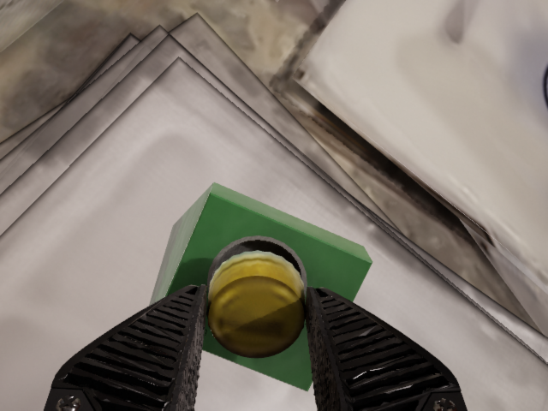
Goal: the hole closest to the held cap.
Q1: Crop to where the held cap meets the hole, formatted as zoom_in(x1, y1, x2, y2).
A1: zoom_in(140, 180, 310, 350)
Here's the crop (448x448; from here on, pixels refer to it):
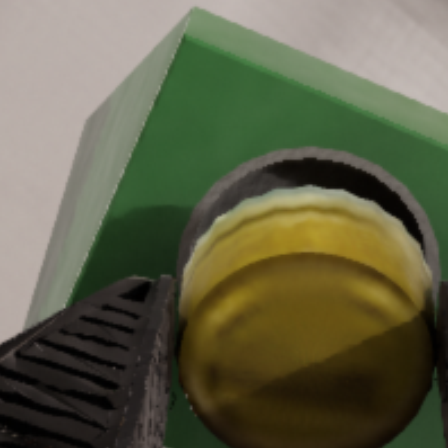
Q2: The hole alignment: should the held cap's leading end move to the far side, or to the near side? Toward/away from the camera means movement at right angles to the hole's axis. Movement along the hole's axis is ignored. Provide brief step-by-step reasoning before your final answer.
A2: Leading end at (307, 298), hole at (308, 273)
Gap along the axis ≈ 12.8 mm
Pushed straight in, it lands at (307, 259)
Its miss has a component of 13.7 px to the near side
Scale that way ≈ 7.87 px/mm
Offset = 13.7 / 7.87 = 1.7 mm
=> Far side
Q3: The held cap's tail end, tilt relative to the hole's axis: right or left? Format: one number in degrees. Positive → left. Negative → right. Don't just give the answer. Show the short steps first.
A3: Leading end at (307, 298)
10 mm back along its center line: (306, 346)
If it were straight, that would be at (306, 332)
The difference has a component of 0.0 px left
At about 9.44 px/mm, that's 0.0 / 9.44 = 0.0 mm
Its tail end leans asin(0.0 / 10) = 0° that way
=> 0
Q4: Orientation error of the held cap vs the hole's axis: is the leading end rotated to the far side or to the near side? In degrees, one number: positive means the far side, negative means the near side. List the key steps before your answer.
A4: If it were straight, the held cap would be seen about 21° from end-on
It's seen about 30° from end-on
Its tail end leans 30 - 21 = 9° to the far side, so its leading end points to the near side
=> -9
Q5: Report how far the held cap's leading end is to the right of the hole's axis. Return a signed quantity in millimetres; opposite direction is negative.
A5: -0.1
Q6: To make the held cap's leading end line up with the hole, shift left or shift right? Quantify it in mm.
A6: 0.1 mm right
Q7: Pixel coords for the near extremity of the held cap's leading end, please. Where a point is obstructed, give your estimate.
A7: (308, 185)
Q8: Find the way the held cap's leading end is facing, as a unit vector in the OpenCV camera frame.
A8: [-0.02, -0.37, 0.93]
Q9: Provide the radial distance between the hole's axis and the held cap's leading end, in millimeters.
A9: 1.7
